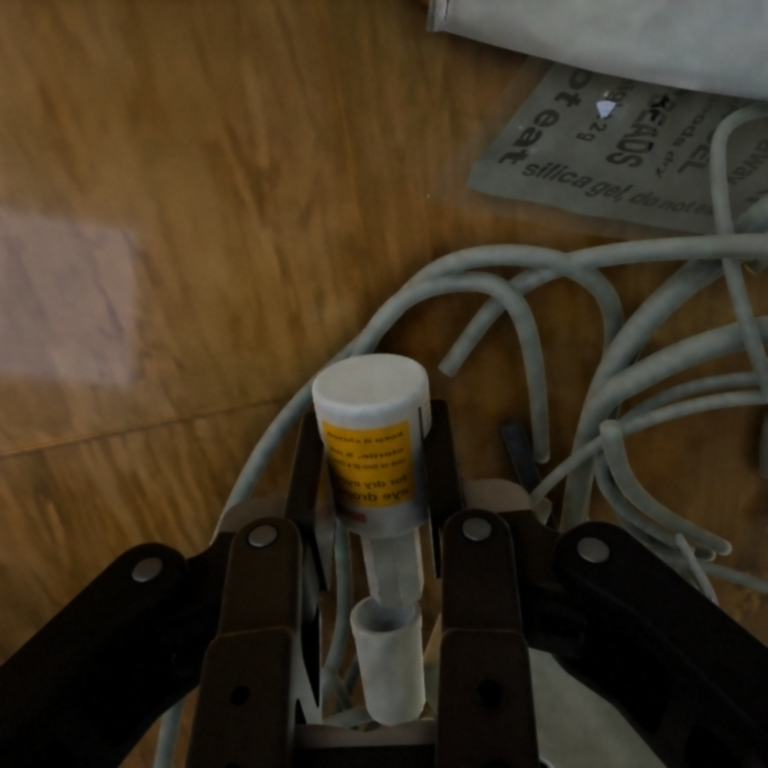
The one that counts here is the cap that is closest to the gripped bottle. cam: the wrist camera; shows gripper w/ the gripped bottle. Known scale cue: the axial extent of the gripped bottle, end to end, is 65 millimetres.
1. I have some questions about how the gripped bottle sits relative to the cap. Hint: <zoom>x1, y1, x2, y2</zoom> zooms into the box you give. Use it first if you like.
<zoom>260, 410, 530, 680</zoom>
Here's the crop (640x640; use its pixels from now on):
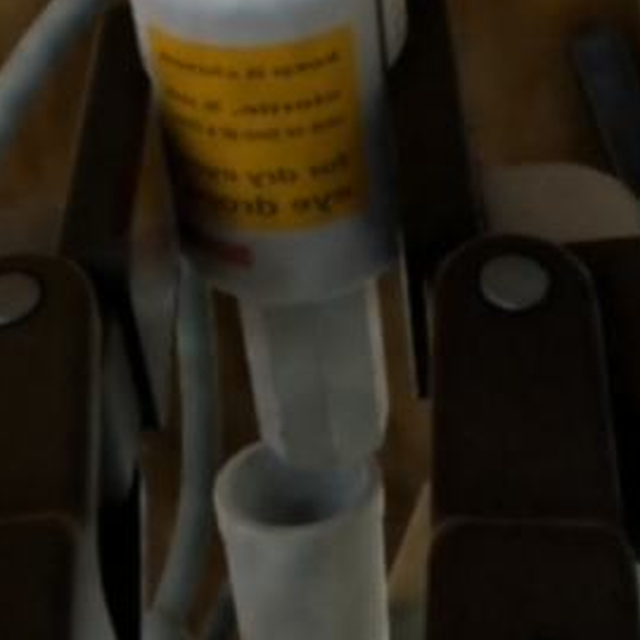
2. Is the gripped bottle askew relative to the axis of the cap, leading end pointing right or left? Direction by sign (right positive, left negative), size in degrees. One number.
1
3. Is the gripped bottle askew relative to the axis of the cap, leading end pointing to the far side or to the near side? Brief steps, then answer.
If it were straight, the gripped bottle would be seen about 57° from end-on
It's seen about 42° from end-on
Its tail end leans 57 - 42 = 15° to the near side, so its leading end points to the far side
=> far side
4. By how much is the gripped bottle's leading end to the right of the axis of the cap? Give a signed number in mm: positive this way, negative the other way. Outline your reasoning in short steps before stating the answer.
Leading end at [325, 420], cap at [297, 479]
Gap along the axis ≈ 7.4 mm
Pushed straight in, it lands at [331, 477]
Its miss has a component of 33.9 px right
Scale that way ≈ 8.65 px/mm
Offset = 33.9 / 8.65 = 3.9 mm
=> 3.9
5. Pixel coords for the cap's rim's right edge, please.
[368, 471]
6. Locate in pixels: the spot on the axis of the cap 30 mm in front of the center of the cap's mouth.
[270, 242]
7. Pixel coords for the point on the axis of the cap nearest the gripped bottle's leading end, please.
[291, 423]
